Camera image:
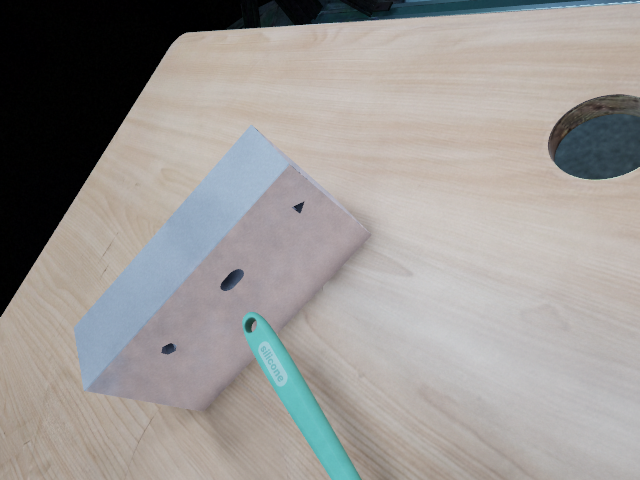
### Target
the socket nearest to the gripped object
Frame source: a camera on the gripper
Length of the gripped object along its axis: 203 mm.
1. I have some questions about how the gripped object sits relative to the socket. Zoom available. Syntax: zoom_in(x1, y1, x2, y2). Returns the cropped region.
zoom_in(160, 220, 360, 420)
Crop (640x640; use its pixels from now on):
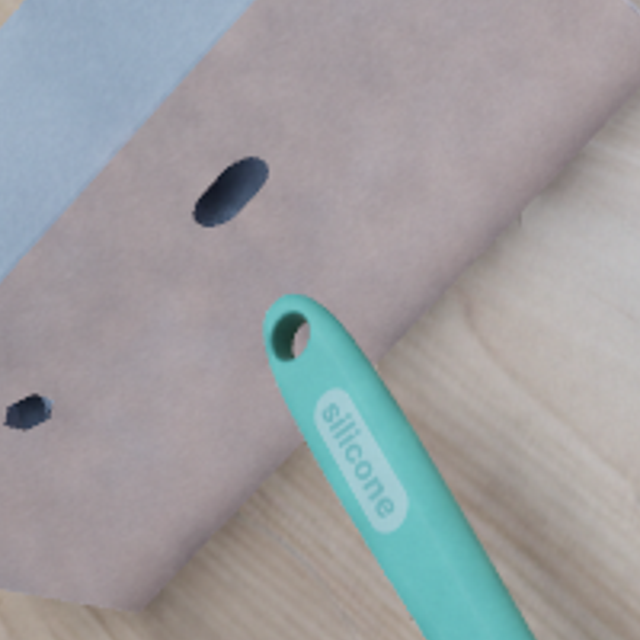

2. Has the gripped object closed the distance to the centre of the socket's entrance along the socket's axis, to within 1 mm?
No

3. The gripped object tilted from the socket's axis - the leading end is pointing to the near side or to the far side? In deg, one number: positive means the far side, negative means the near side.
-6

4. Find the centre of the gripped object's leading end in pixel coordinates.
[279, 303]

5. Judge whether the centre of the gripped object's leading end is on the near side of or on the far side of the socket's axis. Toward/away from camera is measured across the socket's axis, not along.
Near side

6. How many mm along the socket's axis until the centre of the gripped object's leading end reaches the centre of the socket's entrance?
29 mm

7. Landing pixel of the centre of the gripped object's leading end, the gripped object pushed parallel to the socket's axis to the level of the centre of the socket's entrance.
[217, 191]

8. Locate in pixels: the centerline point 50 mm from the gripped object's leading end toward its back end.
[435, 561]

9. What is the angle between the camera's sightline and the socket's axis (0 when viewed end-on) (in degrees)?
45°

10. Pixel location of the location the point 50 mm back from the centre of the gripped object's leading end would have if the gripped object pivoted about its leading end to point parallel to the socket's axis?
[416, 552]

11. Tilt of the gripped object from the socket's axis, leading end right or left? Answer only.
Left

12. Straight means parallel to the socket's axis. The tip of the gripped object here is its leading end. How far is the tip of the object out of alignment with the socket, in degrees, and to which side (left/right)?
2 degrees, left

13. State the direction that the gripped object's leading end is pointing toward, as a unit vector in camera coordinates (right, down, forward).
[-0.52, -0.61, 0.60]

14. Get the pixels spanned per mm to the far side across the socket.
4.1

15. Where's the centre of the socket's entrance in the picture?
[231, 192]

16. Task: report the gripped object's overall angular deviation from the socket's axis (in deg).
6°

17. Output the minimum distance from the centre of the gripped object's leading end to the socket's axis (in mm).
3 mm
